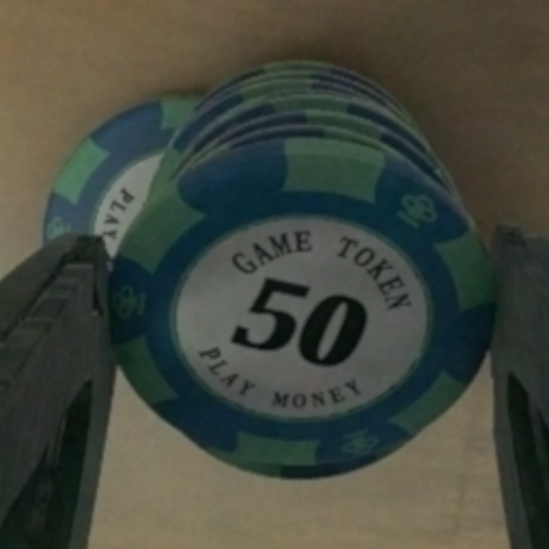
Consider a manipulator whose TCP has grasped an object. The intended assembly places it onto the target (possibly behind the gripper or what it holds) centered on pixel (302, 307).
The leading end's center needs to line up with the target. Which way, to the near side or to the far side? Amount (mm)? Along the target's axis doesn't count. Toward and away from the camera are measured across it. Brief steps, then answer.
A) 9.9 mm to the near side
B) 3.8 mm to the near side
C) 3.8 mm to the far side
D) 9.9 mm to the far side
Leading end at (302, 299), target at (302, 307)
Gap along the axis ≈ 7.2 mm
Pushed straight on, it lands at (301, 273)
Its miss has a component of 33.5 px to the near side
Scale that way ≈ 8.9 px/mm
Offset = 33.5 / 8.9 = 3.8 mm
=> C
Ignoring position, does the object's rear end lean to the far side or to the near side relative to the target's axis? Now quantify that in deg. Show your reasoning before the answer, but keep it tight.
If it were straight, the object would be seen about 22° from end-on
It's seen about 42° from end-on
Its rear end leans 42 - 22 = 20° to the far side, so its leading end points to the near side
=> 20° to the far side
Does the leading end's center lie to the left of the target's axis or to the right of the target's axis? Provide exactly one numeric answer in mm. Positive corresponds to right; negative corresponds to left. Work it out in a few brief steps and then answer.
Leading end at (302, 299), target at (302, 307)
Gap along the axis ≈ 7.2 mm
Pushed straight on, it lands at (301, 273)
Its miss has a component of 0.7 px left
Scale that way ≈ 8.9 px/mm
Offset = 0.7 / 8.9 = 0.1 mm
=> -0.1
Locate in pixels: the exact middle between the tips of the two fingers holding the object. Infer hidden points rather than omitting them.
(303, 284)
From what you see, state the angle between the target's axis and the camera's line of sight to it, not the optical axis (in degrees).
23
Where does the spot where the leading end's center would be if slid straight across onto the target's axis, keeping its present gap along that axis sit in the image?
(303, 336)
